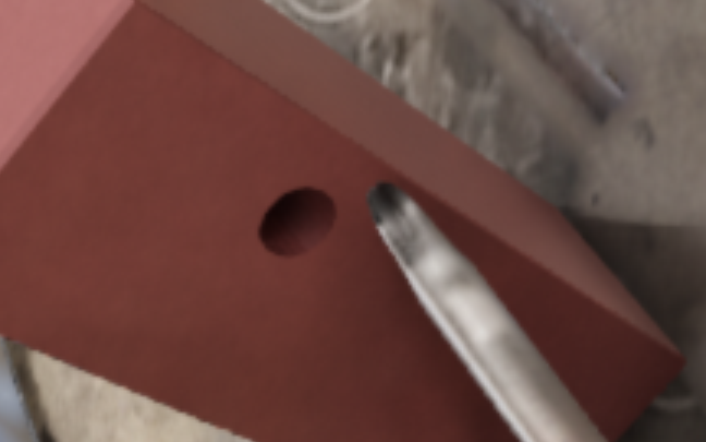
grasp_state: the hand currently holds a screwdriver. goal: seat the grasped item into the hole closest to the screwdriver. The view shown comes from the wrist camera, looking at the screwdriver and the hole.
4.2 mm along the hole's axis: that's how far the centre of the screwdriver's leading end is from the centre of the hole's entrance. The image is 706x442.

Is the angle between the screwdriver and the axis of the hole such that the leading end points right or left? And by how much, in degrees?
Right, 2°
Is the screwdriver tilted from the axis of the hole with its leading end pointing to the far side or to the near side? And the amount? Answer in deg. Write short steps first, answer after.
If it were straight, the screwdriver would be seen about 46° from end-on
It's seen about 46° from end-on
Its tail end leans 46 - 46 = 0°
Answer: 0°
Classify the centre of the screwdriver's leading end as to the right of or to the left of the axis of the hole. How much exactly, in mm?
Right, 7.0 mm
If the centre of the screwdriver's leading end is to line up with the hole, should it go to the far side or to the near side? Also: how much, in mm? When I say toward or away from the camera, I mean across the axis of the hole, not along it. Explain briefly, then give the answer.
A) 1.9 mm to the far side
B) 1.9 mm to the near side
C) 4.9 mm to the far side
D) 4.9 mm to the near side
Leading end at (375, 187), hole at (297, 222)
Gap along the axis ≈ 4.2 mm
Pushed straight in, it lands at (352, 159)
Its miss has a component of 17.0 px to the near side
Scale that way ≈ 8.75 px/mm
Offset = 17.0 / 8.75 = 1.9 mm
Answer: A
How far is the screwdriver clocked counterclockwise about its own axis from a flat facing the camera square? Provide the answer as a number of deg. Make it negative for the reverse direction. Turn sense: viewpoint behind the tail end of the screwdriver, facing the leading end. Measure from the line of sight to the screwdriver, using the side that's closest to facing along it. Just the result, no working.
-1
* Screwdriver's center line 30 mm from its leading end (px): (549, 426)
